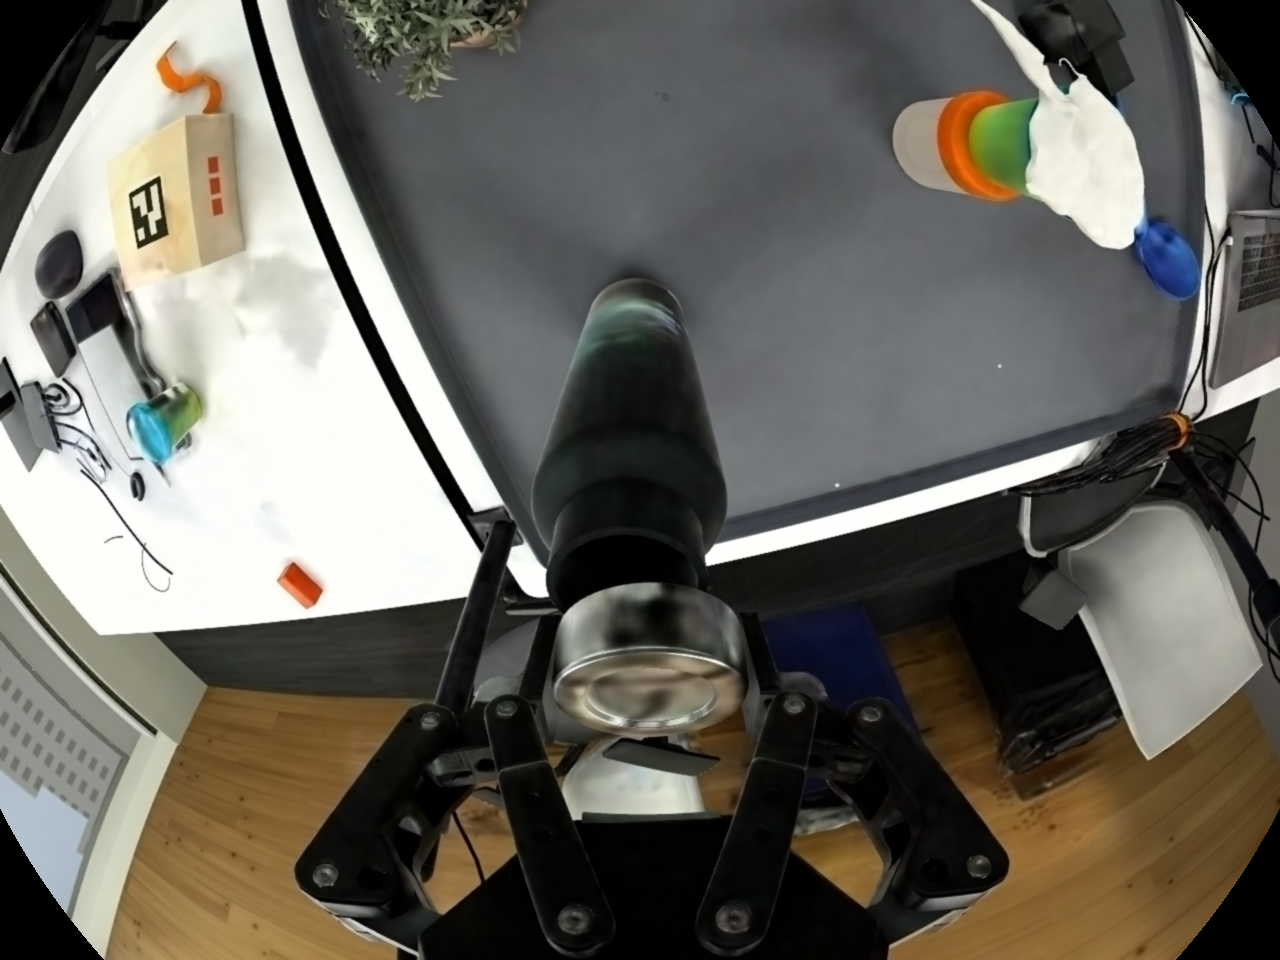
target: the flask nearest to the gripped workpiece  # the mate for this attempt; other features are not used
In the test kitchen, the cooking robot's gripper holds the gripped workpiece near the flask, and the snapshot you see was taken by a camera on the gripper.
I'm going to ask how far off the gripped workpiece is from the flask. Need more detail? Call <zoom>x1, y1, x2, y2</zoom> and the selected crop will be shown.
<zoom>430, 460, 810, 840</zoom>
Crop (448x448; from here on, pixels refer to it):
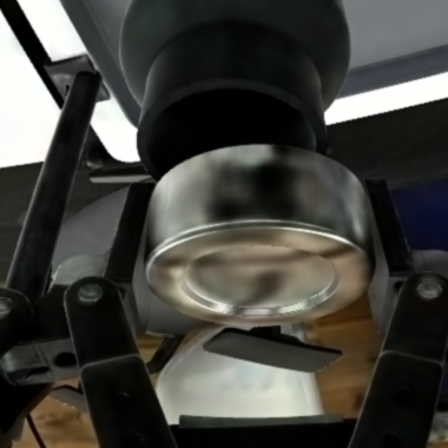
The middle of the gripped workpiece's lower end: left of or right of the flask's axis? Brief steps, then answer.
Leading end at [258, 211], flask at [231, 151]
Gap along the axis ≈ 7.4 mm
Pushed straight on, it lands at [258, 189]
Its miss has a component of 26.9 px right
Scale that way ≈ 3.82 px/mm
Offset = 26.9 / 3.82 = 7.0 mm
Answer: Right
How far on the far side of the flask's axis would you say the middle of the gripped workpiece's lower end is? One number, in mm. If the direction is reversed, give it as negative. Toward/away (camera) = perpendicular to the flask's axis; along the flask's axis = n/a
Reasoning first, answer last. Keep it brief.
Leading end at [258, 211], flask at [231, 151]
Gap along the axis ≈ 7.4 mm
Pushed straight on, it lands at [258, 189]
Its miss has a component of 37.9 px away from the camera
Scale that way ≈ 2.45 px/mm
Offset = 37.9 / 2.45 = 15.5 mm
Answer: 15.5
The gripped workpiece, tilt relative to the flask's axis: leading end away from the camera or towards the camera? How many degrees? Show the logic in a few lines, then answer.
If it were straight, the gripped workpiece would be seen about 54° from end-on
It's seen about 56° from end-on
Its tail end leans 56 - 54 = 2° away from the camera, so its leading end points towards the camera
Answer: Towards, 2°
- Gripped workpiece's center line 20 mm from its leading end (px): [259, 278]
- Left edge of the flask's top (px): [135, 149]
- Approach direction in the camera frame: [0.00, -0.58, 0.82]
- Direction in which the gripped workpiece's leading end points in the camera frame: [0.00, -0.62, 0.79]
